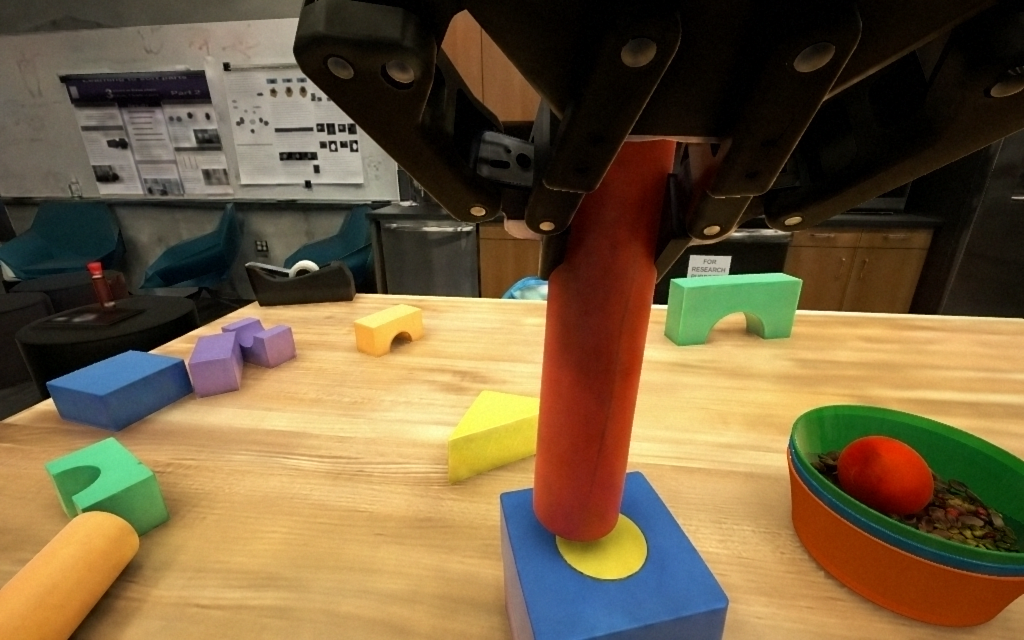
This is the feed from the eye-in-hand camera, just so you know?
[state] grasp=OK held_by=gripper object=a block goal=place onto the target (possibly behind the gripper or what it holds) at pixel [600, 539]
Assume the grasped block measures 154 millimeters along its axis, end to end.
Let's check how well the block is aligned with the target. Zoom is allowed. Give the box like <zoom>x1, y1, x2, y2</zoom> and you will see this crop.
<zoom>410, 160, 890, 640</zoom>
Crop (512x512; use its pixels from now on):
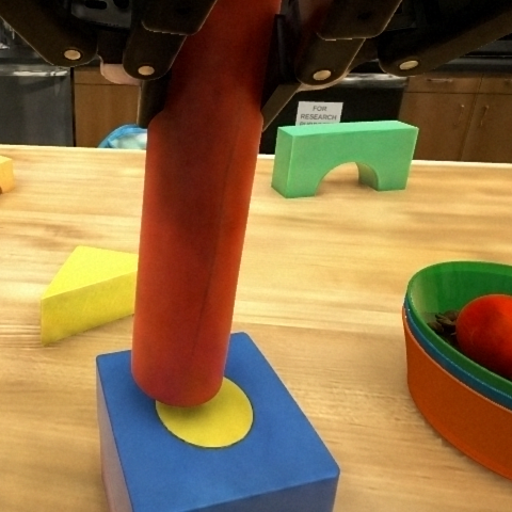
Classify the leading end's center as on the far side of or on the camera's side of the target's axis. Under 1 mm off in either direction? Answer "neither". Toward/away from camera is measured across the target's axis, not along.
far side
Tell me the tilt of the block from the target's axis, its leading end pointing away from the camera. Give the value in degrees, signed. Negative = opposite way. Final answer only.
1
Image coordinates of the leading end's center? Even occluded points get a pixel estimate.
[176, 370]
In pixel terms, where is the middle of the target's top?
[203, 404]
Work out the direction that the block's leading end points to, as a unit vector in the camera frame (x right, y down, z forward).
[-0.04, 0.92, 0.39]
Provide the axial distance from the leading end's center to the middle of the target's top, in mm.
10
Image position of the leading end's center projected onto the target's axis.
[205, 384]
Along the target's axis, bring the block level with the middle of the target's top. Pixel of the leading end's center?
[175, 389]
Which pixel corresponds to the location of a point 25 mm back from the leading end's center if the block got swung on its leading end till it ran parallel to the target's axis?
[178, 320]
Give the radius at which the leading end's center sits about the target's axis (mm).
13
